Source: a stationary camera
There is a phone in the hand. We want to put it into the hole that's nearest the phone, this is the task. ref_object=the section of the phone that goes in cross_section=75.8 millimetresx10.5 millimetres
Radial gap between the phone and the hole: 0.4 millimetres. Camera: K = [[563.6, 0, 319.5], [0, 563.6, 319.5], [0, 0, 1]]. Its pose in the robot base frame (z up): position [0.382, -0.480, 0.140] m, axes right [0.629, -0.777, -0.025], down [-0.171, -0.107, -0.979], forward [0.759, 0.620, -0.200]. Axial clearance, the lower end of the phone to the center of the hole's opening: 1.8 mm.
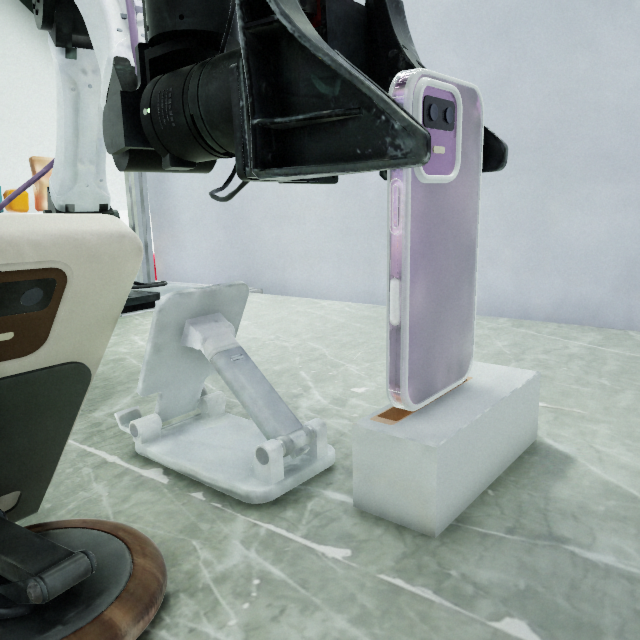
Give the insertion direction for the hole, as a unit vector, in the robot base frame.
[0.00, 0.00, -1.00]
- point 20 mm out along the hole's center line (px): (426, 359)
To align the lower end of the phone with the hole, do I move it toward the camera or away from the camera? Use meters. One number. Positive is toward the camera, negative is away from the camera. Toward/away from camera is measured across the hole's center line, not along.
-0.002
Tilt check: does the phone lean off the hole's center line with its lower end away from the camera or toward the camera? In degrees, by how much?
away, 1°
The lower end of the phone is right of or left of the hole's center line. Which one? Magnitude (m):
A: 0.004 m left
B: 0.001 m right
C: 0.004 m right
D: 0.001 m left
C
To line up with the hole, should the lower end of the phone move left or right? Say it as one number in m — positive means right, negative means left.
-0.004
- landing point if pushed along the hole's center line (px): (433, 397)
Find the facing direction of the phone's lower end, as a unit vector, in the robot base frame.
[0.01, 0.02, -1.00]
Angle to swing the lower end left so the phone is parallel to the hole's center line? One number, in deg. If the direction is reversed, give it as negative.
0
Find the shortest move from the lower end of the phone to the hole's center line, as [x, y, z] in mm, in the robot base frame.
[-0.2, 3.8, 0.0]
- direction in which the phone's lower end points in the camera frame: [0.02, 0.98, 0.22]
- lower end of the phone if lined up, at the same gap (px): (426, 392)
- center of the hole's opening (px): (426, 396)
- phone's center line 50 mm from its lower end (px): (435, 298)
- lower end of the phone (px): (433, 394)
